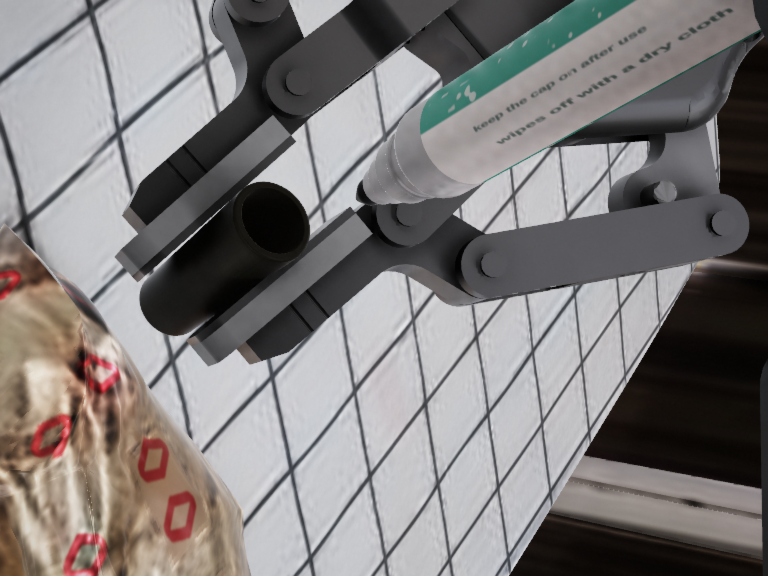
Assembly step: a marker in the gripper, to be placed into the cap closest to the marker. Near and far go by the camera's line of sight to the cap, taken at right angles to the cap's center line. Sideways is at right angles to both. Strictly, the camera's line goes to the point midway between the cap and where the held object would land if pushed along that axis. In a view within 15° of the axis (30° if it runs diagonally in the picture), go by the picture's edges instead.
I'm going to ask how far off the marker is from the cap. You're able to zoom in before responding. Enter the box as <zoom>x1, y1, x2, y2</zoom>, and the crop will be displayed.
<zoom>170, 70, 460, 360</zoom>
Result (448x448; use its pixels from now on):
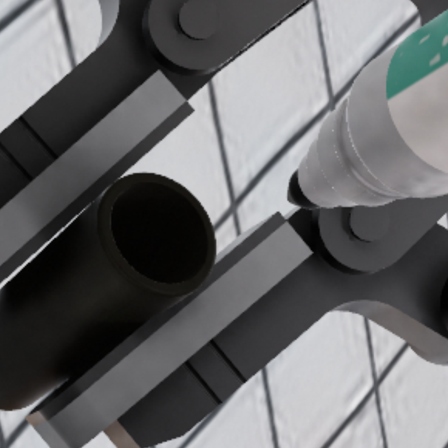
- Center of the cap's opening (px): (159, 232)
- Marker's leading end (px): (292, 198)
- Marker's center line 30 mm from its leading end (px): (422, 119)
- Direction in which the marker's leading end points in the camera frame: [-0.45, 0.23, 0.86]
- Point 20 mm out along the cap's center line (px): (244, 163)
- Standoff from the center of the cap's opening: 27.1 mm
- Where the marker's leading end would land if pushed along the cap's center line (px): (174, 289)
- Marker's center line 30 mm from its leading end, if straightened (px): (441, 82)

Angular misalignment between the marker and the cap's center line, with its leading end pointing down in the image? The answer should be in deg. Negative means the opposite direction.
-3

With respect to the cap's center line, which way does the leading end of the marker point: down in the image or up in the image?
Up

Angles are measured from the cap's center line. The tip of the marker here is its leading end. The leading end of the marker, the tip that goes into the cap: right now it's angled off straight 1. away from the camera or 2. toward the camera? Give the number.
1

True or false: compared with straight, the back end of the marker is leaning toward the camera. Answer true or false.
true
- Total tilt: 10°
